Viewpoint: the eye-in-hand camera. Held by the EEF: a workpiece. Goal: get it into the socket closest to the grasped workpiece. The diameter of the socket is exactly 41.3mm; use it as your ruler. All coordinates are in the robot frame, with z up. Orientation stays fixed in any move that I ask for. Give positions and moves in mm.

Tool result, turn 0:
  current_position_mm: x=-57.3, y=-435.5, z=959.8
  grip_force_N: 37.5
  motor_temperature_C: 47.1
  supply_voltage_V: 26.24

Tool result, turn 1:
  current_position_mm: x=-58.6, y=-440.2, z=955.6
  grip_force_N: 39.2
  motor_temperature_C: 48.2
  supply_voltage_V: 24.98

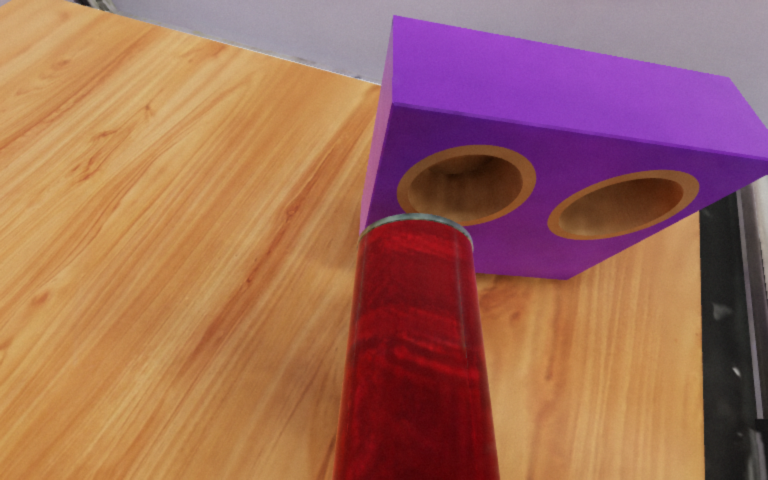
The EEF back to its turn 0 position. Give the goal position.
x=-57.3, y=-435.5, z=959.8
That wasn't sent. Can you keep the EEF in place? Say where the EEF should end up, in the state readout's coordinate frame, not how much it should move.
x=-58.6, y=-440.2, z=955.6
